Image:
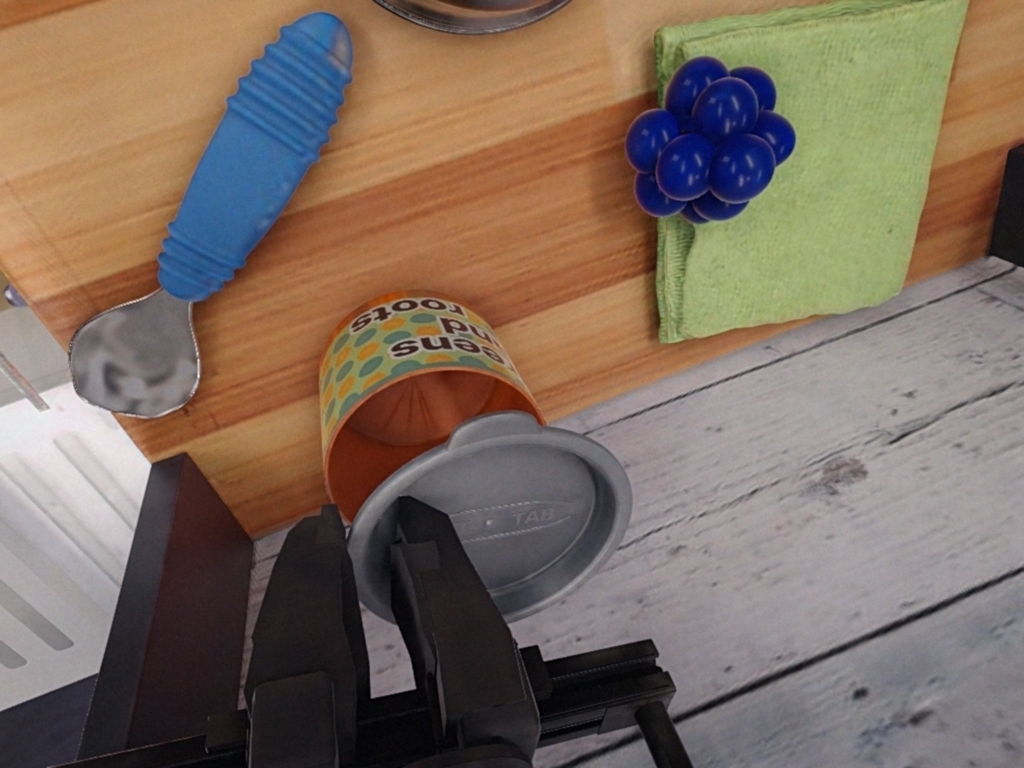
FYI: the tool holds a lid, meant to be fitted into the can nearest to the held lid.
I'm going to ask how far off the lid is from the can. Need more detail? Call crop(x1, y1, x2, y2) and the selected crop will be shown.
crop(140, 180, 660, 700)
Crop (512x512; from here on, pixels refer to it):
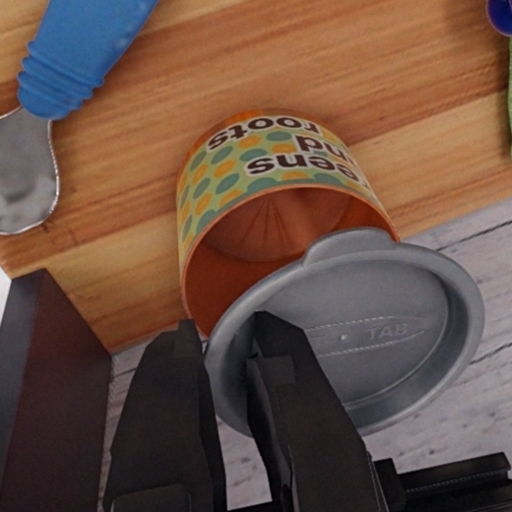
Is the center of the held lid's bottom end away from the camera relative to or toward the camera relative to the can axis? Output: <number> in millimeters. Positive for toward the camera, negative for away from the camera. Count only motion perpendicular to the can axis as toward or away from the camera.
+6.9
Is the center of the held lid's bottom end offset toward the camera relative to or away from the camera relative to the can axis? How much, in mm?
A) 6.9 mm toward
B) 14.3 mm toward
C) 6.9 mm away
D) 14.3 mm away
A
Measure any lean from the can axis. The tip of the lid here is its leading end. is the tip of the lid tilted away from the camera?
no
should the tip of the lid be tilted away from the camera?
yes
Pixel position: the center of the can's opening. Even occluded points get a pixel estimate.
[297, 281]
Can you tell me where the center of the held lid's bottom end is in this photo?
[343, 336]
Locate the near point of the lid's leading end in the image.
[320, 255]
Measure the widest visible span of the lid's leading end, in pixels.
232 px
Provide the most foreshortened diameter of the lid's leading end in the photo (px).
150 px
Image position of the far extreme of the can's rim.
[320, 353]
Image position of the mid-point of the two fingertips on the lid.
[225, 356]
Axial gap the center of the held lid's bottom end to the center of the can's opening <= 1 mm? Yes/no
no
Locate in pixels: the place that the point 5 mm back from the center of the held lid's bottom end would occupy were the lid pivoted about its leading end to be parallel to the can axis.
[349, 351]
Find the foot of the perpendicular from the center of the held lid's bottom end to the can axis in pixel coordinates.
[320, 366]
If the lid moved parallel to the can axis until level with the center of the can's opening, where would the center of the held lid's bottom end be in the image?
[315, 254]
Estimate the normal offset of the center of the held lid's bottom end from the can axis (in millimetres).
9.9 mm
